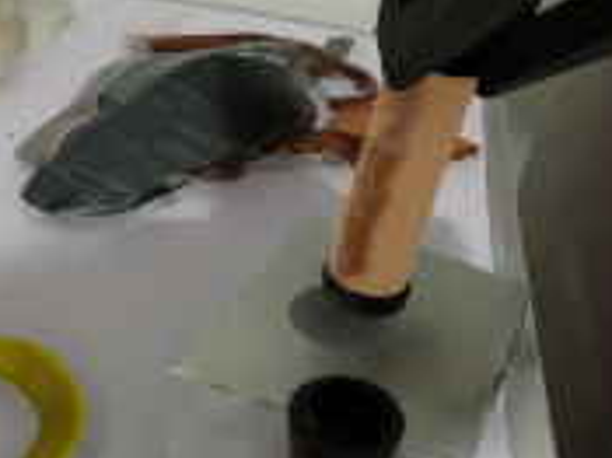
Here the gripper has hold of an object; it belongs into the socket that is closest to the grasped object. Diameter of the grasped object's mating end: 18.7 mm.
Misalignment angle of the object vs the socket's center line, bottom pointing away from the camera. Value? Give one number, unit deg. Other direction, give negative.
-2
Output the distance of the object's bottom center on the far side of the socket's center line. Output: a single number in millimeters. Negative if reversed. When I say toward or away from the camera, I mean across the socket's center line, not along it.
2.1
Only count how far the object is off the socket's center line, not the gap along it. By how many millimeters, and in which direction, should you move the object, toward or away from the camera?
2.1 mm toward the camera
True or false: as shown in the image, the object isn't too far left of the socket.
True
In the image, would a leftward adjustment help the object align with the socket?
Yes
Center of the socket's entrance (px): x=343, y=316
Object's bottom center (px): x=362, y=294
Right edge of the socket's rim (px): x=398, y=327
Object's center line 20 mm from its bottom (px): x=385, y=207
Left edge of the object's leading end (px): x=318, y=285
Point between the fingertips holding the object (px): x=433, y=65
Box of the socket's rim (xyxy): [288, 285, 398, 350]
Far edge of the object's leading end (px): x=367, y=272
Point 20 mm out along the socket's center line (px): x=362, y=231
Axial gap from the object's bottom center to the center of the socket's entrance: 4.7 mm
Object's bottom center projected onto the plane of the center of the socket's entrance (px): x=358, y=313
